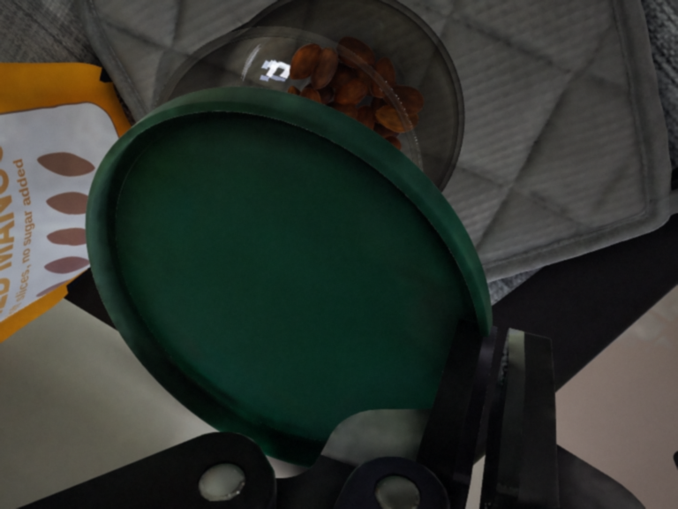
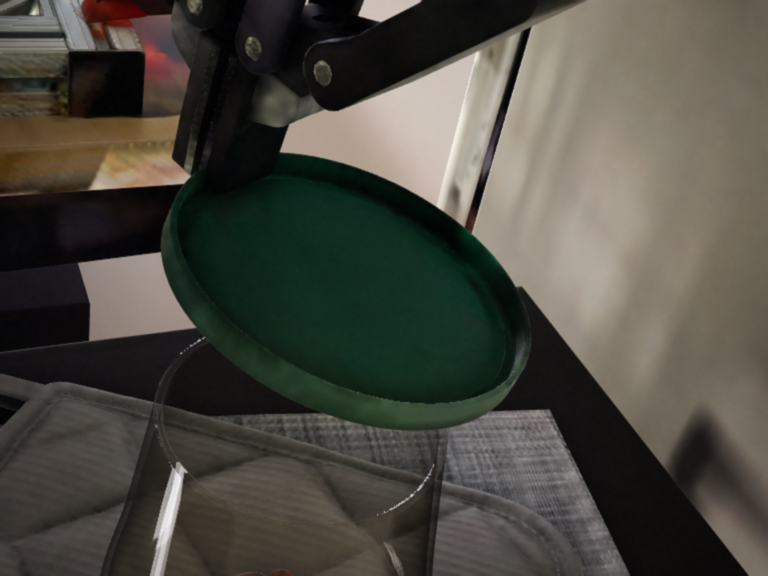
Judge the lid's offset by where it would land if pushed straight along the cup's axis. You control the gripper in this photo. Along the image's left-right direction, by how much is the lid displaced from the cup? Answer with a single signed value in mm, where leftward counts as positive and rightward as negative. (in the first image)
-6 mm
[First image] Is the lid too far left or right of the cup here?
right
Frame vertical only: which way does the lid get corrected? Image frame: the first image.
Toward the top
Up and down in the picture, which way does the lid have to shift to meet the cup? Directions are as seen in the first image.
Up
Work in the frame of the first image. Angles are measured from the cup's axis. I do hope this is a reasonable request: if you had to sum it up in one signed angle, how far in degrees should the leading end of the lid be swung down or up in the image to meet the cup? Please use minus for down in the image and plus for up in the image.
-8.4°
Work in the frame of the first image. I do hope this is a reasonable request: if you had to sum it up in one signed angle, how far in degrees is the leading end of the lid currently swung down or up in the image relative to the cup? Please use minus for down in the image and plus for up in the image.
+8.4°
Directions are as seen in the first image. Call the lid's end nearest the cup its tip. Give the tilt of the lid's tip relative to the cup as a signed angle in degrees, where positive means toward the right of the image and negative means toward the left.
+9.7°
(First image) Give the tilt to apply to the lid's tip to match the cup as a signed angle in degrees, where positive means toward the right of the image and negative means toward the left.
-9.7°
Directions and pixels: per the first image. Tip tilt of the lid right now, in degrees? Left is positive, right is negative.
-9.7°
